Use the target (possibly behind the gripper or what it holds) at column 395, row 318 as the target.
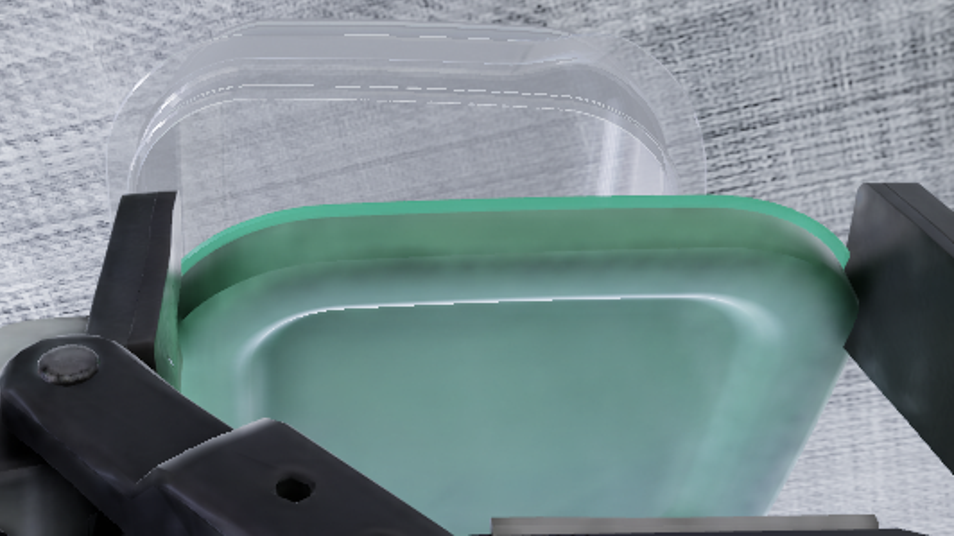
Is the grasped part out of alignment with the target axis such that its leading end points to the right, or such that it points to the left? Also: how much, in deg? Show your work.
Leading end at (484, 411)
10 mm back along its center line: (494, 474)
If it were straight, that would be at (486, 465)
The difference has a component of 7.4 px to the right
At about 7.55 px/mm, that's 7.4 / 7.55 = 1.0 mm
Its tail end leans asin(1.0 / 10) = 6° that way, so its leading end points to the left
So: 6° left

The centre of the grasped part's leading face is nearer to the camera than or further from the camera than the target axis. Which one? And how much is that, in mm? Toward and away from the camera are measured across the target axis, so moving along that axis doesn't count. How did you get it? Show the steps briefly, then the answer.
Leading end at (484, 411), target at (395, 318)
Gap along the axis ≈ 20.3 mm
Pushed straight on, it lands at (479, 314)
Its miss has a component of 4.2 px nearer to the camera
Scale that way ≈ 4.91 px/mm
Offset = 4.2 / 4.91 = 0.9 mm
So: 0.9 mm nearer

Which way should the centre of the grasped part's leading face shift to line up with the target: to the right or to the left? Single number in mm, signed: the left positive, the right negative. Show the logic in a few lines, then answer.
Leading end at (484, 411), target at (395, 318)
Gap along the axis ≈ 20.3 mm
Pushed straight on, it lands at (479, 314)
Its miss has a component of 84.4 px to the right
Scale that way ≈ 6.56 px/mm
Offset = 84.4 / 6.56 = 12.9 mm
So: 12.9

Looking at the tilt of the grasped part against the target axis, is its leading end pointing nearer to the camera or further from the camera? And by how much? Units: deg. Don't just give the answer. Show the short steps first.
Leading end at (484, 411)
10 mm back along its center line: (494, 474)
If it were straight, that would be at (486, 465)
The difference has a component of 10.2 px further from the camera
At about 5.13 px/mm, that's 10.2 / 5.13 = 2.0 mm
Its tail end leans asin(2.0 / 10) = 12° that way, so its leading end points nearer to the camera
So: 12° nearer
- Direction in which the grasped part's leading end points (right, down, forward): [-0.01, -0.71, 0.70]
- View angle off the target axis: 42°
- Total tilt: 13°
